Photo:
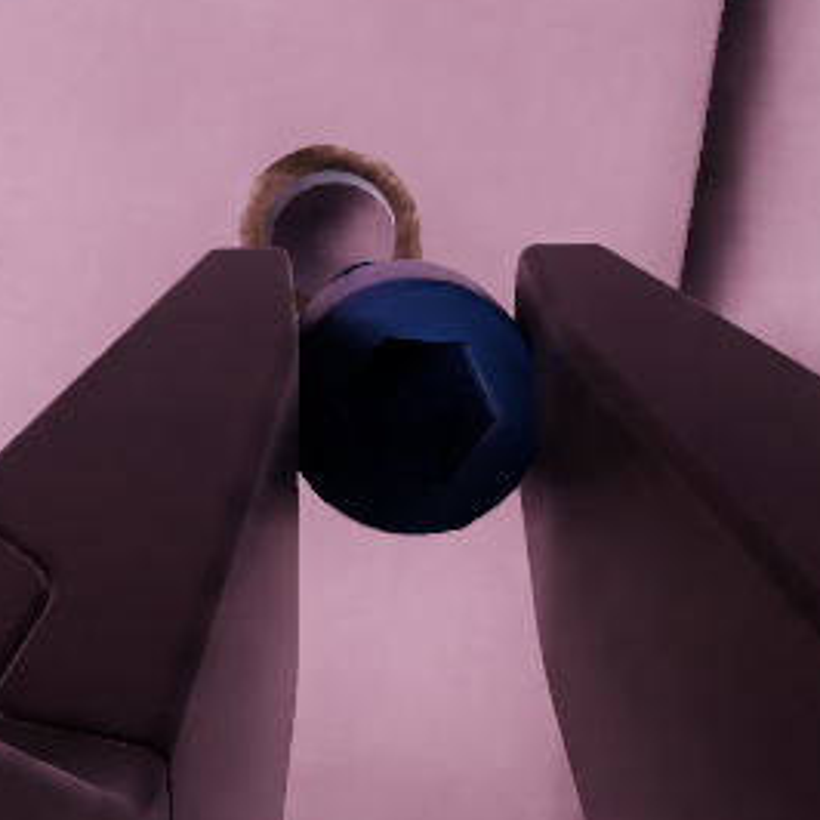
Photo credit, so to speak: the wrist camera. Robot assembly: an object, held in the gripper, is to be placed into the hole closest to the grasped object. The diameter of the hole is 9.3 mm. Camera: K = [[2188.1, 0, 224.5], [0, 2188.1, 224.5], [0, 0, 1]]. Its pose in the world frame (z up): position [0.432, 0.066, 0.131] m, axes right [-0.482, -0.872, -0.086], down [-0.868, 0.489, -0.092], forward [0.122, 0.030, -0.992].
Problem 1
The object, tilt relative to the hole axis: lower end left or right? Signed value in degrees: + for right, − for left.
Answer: -5
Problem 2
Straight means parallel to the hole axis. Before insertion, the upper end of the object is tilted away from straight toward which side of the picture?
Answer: Right
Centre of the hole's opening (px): (330, 234)
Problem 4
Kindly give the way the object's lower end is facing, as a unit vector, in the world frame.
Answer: [0.20, -0.02, -0.98]
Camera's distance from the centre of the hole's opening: 15.6 cm
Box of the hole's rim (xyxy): [264, 169, 395, 299]
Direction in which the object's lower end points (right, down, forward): [0.01, -0.09, 1.00]
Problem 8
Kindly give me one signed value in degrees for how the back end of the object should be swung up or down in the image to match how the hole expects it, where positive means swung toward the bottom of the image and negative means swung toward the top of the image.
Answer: -11°
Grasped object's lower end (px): (377, 326)
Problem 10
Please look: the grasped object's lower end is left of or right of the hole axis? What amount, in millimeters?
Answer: Right, 3.7 mm
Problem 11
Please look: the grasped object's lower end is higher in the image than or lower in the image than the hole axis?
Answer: Lower
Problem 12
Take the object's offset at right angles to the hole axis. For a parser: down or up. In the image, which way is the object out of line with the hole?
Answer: down
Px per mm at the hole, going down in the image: 14.0
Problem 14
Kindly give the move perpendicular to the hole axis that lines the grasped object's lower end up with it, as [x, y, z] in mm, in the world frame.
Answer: [8.5, -0.5, 0.0]
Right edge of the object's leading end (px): (444, 325)
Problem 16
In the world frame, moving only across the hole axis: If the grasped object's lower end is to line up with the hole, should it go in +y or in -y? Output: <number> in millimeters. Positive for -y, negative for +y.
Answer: 0.5
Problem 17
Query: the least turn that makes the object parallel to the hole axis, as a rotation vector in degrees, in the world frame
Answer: [1, 12, 0]
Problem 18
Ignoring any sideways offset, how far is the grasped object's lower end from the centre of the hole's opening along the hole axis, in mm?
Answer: Unclear from nearly end-on: roughly 10 to 27 mm. A look from the side would settle it.
